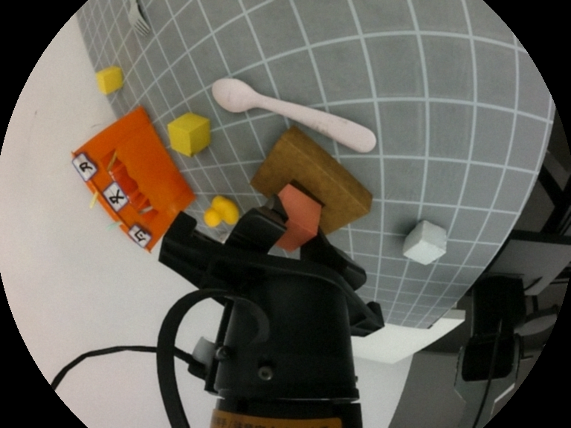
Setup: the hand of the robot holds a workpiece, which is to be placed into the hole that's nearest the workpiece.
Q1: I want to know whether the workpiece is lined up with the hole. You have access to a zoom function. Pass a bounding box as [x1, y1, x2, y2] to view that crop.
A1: [240, 150, 370, 280]
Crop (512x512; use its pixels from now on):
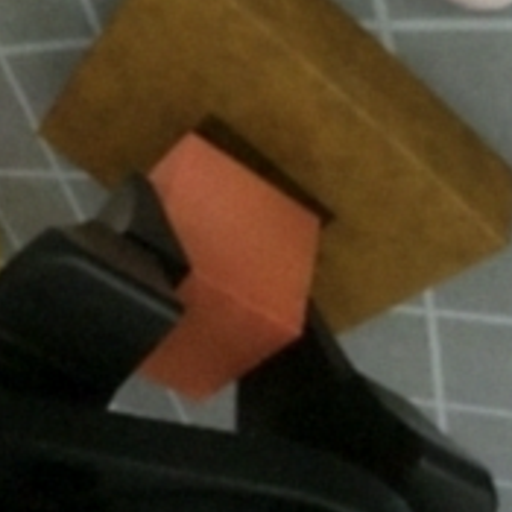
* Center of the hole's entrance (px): [233, 201]
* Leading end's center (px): [210, 217]
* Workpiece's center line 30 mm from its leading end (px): [186, 318]
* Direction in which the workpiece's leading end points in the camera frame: [0.19, -0.71, 0.68]
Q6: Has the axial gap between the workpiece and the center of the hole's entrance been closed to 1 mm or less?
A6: No
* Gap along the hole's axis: 13 mm
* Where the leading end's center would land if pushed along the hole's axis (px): [231, 182]
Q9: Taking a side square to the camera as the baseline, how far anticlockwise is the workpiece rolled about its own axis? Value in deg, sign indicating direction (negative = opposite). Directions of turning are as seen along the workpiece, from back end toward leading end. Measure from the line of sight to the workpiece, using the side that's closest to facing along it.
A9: -26
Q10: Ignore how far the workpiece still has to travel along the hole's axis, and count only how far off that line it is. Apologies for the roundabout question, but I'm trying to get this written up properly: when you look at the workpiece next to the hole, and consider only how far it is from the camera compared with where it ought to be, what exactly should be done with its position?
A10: Move it farther from the camera
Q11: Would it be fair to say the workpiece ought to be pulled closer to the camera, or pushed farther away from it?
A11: pushed
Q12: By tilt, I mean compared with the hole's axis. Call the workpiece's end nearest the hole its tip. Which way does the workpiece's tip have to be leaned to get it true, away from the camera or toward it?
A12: Toward
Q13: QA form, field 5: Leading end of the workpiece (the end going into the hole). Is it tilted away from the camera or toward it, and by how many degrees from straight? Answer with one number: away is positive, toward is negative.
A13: 8°
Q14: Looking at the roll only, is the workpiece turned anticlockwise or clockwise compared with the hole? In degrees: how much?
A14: Clockwise, 2°
